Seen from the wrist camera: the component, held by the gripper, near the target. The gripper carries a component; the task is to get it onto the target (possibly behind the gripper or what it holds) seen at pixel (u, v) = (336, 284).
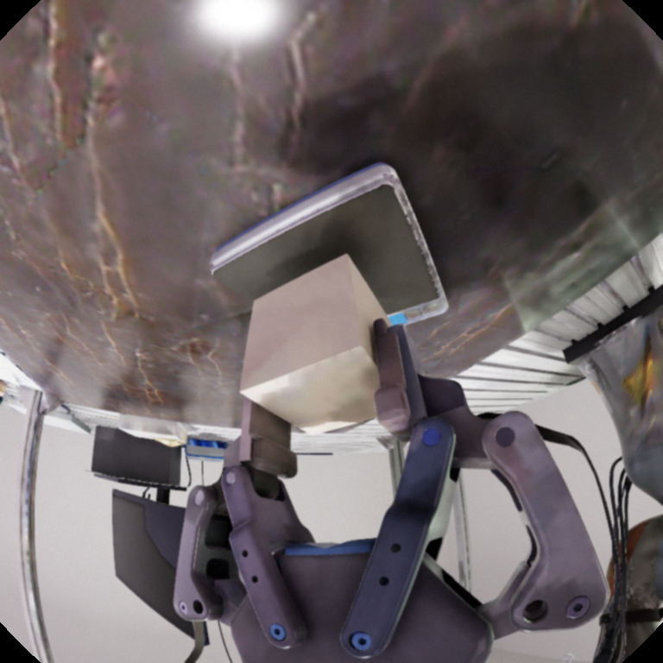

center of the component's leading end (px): (325, 311)
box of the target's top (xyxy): [207, 181, 441, 342]
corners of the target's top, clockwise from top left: (207, 273), (392, 181), (441, 298), (305, 342)
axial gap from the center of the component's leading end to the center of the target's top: 20 mm
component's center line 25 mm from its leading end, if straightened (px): (328, 357)
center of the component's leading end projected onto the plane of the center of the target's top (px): (323, 279)
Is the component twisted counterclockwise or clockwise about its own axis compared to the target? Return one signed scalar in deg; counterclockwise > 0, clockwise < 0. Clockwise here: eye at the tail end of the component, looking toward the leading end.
0
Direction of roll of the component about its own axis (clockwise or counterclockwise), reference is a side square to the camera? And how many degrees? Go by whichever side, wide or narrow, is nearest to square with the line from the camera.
counterclockwise, 28°
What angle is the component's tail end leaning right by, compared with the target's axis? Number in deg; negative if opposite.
0
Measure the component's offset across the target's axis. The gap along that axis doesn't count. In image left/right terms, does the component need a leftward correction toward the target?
No
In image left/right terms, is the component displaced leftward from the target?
Yes
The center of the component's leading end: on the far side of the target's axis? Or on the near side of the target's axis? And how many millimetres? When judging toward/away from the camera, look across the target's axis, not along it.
near side, 6 mm
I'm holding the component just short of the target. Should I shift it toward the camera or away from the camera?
I should shift it away from the camera.
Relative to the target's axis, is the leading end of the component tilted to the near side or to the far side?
far side
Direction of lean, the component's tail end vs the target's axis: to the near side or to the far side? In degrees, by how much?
near side, 12°
